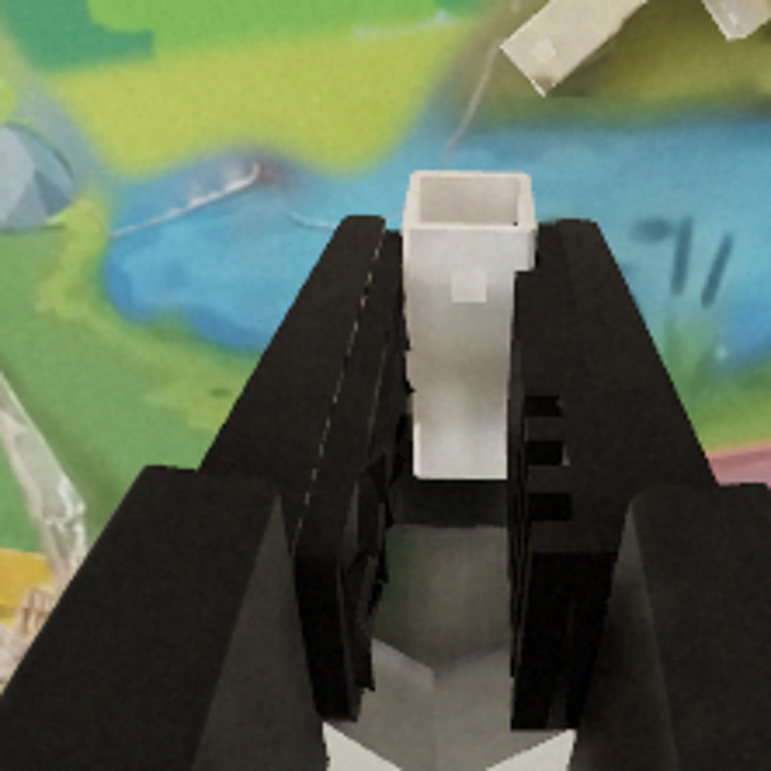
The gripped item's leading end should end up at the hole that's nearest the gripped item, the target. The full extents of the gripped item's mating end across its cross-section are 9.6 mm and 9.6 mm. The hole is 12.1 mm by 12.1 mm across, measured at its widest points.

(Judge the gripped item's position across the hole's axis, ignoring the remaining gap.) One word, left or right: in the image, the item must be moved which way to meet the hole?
left
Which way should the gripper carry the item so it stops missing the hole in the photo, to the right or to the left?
It should carry it to the left.
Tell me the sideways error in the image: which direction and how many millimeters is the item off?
Right, 1.5 mm
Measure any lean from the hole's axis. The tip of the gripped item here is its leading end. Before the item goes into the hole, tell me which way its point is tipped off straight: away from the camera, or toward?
Away
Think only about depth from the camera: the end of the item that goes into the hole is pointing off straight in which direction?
Away from the camera
